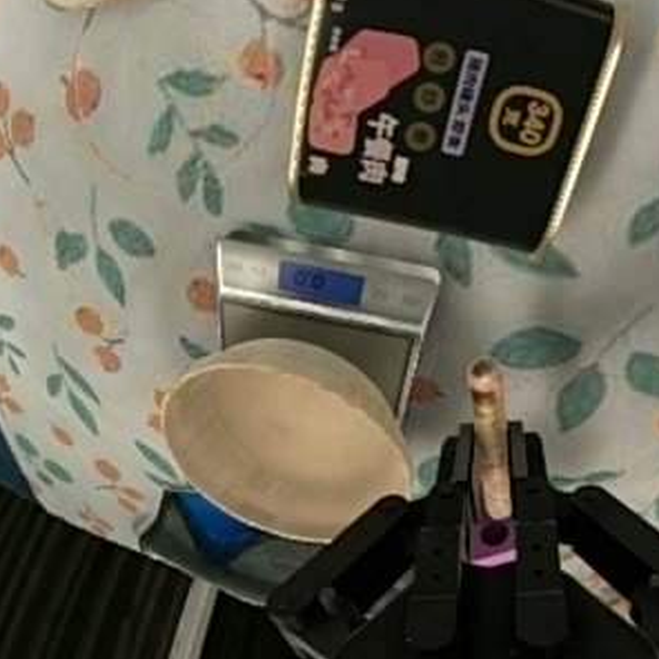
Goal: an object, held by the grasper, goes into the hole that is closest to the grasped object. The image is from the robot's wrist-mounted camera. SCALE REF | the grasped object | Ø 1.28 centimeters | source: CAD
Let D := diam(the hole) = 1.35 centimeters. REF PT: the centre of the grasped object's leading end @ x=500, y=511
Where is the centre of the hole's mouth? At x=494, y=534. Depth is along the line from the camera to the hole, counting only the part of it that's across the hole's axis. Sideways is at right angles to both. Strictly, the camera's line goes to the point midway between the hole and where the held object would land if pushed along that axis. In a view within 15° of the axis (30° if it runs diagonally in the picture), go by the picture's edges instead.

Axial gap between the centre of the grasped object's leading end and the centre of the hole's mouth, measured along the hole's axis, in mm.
9.0 mm

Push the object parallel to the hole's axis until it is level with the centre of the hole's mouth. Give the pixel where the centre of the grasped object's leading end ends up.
x=504, y=521

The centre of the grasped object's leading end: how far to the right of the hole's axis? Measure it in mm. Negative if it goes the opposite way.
+7.2

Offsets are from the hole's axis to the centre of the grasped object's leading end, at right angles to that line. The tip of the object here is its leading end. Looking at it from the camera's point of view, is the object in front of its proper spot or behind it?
behind

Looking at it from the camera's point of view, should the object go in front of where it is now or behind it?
front

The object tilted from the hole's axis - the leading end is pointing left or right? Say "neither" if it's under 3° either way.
left

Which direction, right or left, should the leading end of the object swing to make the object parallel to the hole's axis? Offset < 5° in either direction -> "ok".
right
